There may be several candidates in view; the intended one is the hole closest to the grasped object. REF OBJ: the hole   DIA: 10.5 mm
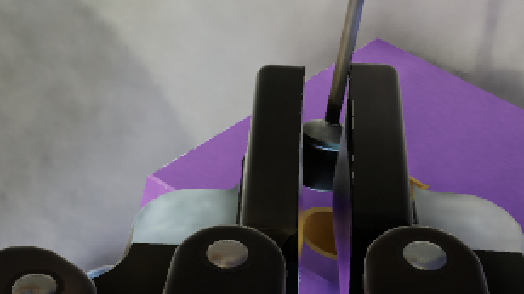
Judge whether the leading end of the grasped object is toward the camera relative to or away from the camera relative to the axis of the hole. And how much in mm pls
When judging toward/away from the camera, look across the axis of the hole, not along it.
Toward, 4.3 mm
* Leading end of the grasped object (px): (318, 182)
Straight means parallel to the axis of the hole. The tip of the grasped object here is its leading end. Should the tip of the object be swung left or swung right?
It should be swung left.
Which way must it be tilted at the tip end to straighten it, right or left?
left
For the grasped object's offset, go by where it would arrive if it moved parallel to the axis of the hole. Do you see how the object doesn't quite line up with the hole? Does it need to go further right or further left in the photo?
It needs to go further right.
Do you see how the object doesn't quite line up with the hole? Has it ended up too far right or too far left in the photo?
It's ended up too far left.
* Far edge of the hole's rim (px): (342, 214)
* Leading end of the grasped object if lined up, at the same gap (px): (355, 177)
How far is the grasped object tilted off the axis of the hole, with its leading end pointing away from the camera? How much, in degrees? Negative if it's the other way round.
-8.2
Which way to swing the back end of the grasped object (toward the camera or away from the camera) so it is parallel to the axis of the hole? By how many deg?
Toward, 8.2 degrees
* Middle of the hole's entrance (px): (336, 233)
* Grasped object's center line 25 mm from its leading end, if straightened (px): (369, 28)
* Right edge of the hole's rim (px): (369, 245)
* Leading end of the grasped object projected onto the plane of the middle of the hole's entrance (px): (300, 238)
